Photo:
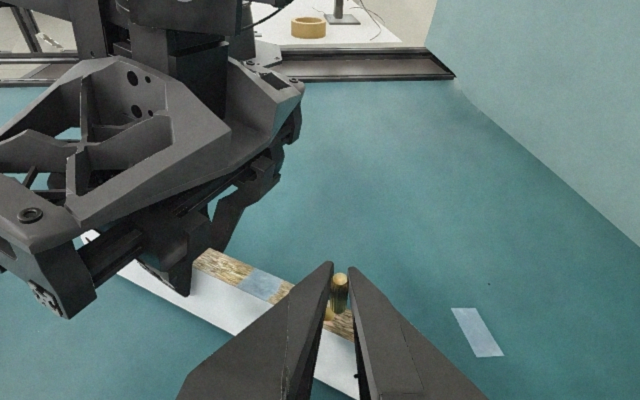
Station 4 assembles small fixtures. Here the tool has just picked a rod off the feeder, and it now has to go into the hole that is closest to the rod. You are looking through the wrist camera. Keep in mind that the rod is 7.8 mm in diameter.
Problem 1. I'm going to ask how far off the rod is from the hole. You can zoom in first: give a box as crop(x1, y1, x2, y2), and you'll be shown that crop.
crop(290, 260, 390, 360)
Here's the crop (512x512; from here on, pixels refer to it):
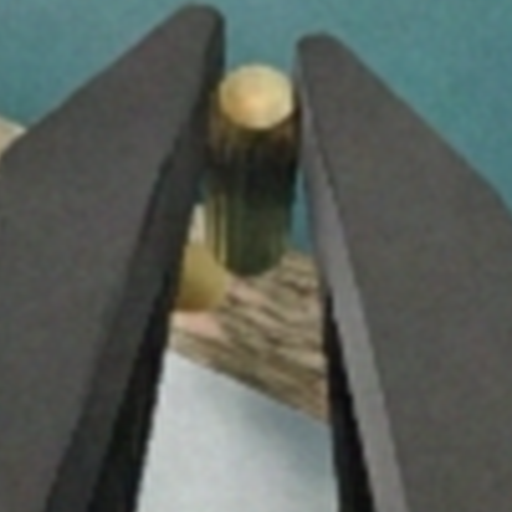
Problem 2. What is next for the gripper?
Swing the rod's rear end 6° to the far side, pivoting on its lower end. Move the rod 5.2 mm left and 2.2 mm to the far side. Then slide it straight in.
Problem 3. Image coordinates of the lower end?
(246, 248)
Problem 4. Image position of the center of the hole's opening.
(187, 277)
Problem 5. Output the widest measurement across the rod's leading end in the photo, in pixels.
79
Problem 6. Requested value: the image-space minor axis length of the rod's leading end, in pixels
71
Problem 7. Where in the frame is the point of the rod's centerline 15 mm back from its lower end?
(252, 159)
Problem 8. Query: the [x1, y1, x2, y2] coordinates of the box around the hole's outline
[145, 241, 229, 314]
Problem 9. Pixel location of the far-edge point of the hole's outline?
(191, 241)
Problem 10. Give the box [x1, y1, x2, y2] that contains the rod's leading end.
[207, 213, 285, 285]
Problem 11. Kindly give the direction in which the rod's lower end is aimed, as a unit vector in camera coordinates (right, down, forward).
[0.00, 0.73, 0.69]
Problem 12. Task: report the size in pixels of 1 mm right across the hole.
10.5
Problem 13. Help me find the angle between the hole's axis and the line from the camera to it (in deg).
34
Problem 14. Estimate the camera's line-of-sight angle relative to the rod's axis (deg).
29
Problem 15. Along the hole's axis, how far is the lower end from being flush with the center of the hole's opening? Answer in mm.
8.7 mm
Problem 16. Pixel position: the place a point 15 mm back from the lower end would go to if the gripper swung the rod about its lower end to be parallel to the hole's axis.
(257, 144)
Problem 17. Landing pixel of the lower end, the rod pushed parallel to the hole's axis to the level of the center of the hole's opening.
(240, 303)
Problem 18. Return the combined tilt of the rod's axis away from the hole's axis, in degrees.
6
